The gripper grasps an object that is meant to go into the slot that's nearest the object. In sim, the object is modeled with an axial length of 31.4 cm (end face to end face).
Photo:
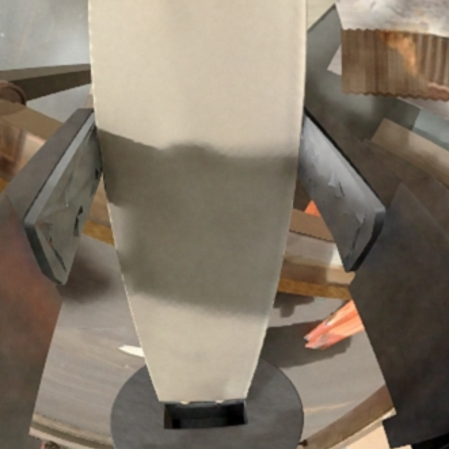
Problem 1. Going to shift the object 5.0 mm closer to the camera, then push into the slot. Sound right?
Not yet. Swing the object's tail end 4 deg left and 5 deg farther from the camera, pivoting on its leading end. Then make that move, and guide it straight in.
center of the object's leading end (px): (202, 398)
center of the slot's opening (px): (204, 415)
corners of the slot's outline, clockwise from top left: (164, 404), (244, 398), (248, 424), (163, 429)
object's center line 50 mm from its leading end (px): (202, 364)
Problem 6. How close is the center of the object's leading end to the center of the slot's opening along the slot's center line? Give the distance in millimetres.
Can't tell exactly from this far: roughly 17 to 39 mm. A closer look would help.
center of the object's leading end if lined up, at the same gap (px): (202, 405)
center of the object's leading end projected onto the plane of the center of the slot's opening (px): (205, 408)
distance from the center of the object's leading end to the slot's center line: 5.1 mm
